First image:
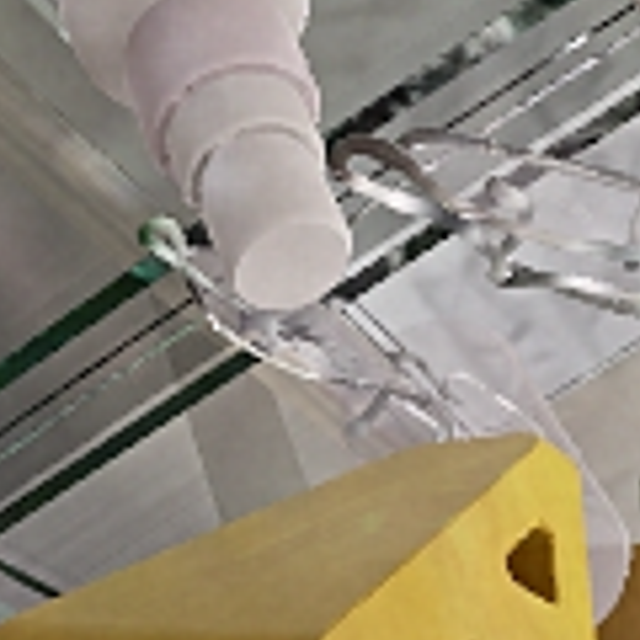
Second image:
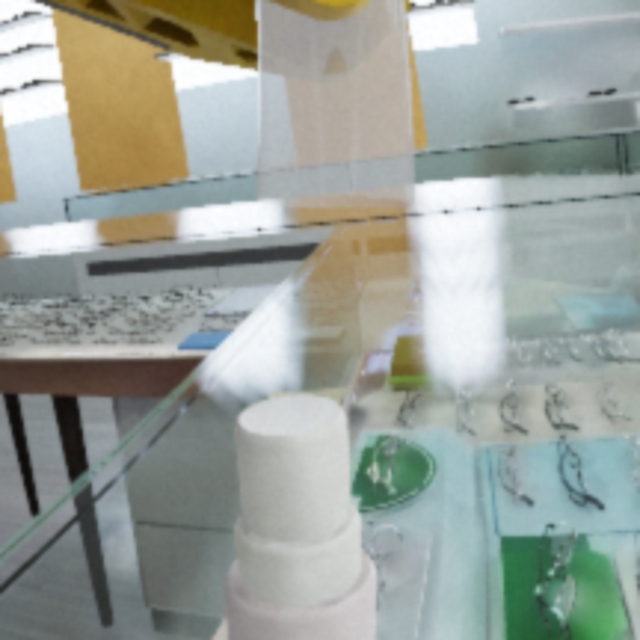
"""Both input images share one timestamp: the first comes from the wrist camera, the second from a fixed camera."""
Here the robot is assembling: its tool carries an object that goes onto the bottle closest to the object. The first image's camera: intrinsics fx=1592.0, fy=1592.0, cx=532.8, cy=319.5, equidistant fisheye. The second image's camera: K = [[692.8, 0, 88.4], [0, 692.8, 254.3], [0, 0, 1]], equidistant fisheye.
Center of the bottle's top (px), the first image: (292, 267)
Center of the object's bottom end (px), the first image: (431, 398)
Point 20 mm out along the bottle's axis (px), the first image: (356, 423)
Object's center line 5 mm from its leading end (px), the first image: (450, 433)
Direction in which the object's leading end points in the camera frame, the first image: [-0.37, -0.54, 0.75]
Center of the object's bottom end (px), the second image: (335, 203)
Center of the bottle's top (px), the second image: (289, 414)
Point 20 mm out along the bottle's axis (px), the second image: (271, 235)
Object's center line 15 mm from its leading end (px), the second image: (333, 59)
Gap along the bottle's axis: 22.6 mm
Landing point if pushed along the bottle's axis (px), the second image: (354, 411)
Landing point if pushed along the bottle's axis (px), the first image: (350, 222)

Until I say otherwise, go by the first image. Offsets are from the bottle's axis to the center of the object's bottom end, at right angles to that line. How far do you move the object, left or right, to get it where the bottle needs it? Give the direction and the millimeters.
6.8 mm left

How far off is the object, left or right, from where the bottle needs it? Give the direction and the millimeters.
6.8 mm right

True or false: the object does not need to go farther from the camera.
False

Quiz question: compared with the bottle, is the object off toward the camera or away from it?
Toward it

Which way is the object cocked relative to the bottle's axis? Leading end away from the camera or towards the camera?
Away

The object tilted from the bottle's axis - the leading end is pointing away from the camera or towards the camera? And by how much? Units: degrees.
Away, 12.4°

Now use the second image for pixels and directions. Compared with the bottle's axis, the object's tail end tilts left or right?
Right

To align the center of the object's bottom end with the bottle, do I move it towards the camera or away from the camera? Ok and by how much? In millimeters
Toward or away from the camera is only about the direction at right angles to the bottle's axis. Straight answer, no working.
Away, 0.9 mm
